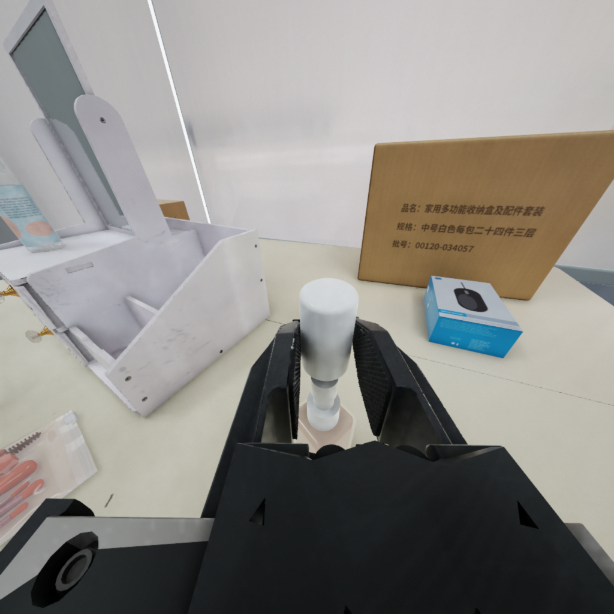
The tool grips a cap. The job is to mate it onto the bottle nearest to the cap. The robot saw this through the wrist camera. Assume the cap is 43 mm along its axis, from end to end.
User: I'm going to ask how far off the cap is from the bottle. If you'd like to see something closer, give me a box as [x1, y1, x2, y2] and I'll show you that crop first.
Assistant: [250, 240, 430, 420]
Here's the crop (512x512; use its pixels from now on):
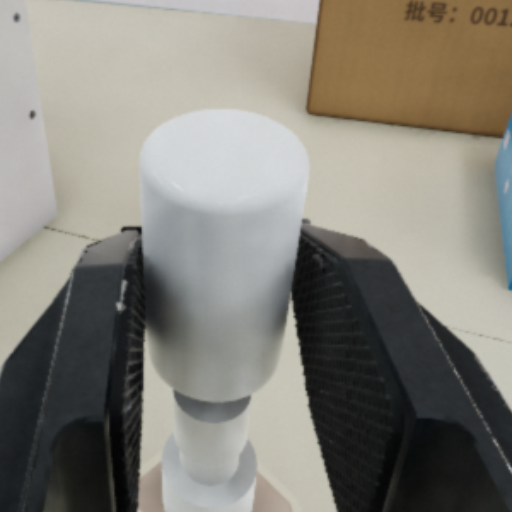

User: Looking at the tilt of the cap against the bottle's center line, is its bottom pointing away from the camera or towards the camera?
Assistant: away

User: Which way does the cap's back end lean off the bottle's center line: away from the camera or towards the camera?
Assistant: towards

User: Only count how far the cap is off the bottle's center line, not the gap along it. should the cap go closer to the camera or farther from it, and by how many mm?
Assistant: closer to the camera, 3.1 mm

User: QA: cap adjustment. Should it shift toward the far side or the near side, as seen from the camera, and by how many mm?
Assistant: Near side, 3.1 mm

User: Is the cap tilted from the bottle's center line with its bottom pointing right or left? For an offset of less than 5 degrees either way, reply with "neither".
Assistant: neither
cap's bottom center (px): (213, 343)
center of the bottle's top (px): (212, 385)
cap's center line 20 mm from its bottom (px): (217, 264)
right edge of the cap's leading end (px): (281, 347)
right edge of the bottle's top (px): (252, 388)
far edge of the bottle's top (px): (213, 354)
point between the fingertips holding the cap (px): (212, 233)
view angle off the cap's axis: 37.1 degrees
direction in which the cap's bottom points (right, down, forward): [0.02, 0.78, 0.62]
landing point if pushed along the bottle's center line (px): (212, 371)
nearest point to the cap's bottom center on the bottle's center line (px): (213, 356)
